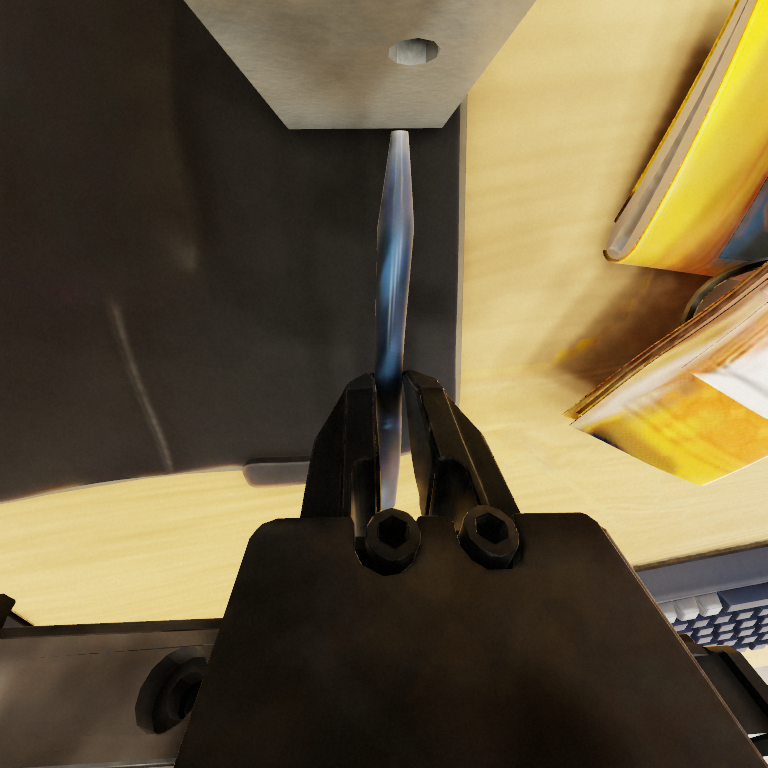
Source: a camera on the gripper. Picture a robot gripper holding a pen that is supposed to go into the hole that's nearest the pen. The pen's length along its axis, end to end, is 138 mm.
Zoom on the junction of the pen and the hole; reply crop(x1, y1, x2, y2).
crop(250, 0, 570, 320)
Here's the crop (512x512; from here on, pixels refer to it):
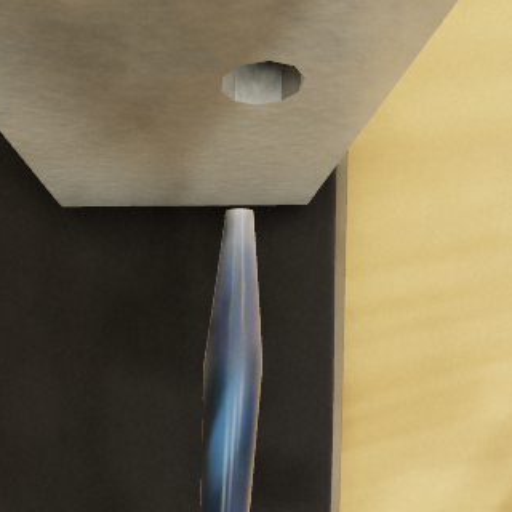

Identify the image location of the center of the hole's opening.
(262, 84)

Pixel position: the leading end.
(239, 210)

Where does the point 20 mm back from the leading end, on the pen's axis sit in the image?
(234, 366)

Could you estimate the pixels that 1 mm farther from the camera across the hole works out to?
4.0

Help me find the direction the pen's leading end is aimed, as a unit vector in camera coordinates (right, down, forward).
[0.01, -0.84, -0.55]

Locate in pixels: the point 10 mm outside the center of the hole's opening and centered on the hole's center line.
(260, 184)

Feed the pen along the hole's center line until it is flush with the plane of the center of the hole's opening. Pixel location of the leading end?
(240, 85)

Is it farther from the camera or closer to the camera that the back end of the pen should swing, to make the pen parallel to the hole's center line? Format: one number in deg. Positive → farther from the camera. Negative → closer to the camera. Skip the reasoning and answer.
-5

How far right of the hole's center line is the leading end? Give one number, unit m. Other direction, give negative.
-0.0029

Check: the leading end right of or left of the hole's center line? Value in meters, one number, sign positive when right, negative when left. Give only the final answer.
-0.0029
